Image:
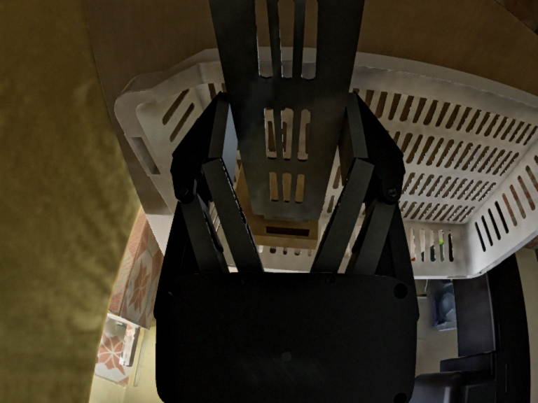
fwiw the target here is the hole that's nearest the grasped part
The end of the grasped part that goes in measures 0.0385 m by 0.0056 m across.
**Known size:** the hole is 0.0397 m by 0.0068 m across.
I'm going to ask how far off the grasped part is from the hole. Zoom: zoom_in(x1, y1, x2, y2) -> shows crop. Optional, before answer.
zoom_in(210, 20, 440, 250)
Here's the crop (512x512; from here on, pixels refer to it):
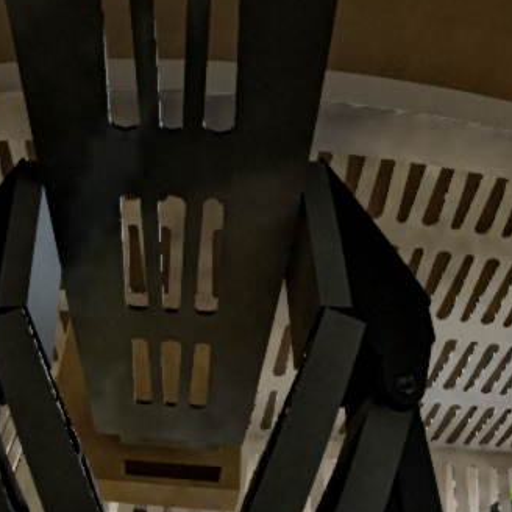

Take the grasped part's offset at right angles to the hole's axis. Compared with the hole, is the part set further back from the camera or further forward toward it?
Further back

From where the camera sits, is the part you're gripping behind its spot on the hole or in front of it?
Behind

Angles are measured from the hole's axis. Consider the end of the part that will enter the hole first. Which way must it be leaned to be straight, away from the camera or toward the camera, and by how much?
Toward the camera, 4.5°

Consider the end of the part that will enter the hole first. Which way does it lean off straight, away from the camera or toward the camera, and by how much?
Away from the camera, 4.5°
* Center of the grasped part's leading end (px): (171, 440)
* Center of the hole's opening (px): (171, 470)
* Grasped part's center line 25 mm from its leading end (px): (172, 410)
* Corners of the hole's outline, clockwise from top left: (124, 459), (221, 467), (220, 482), (121, 474)
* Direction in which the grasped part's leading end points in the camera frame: [0.05, 0.48, 0.88]
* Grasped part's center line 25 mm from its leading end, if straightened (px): (172, 405)
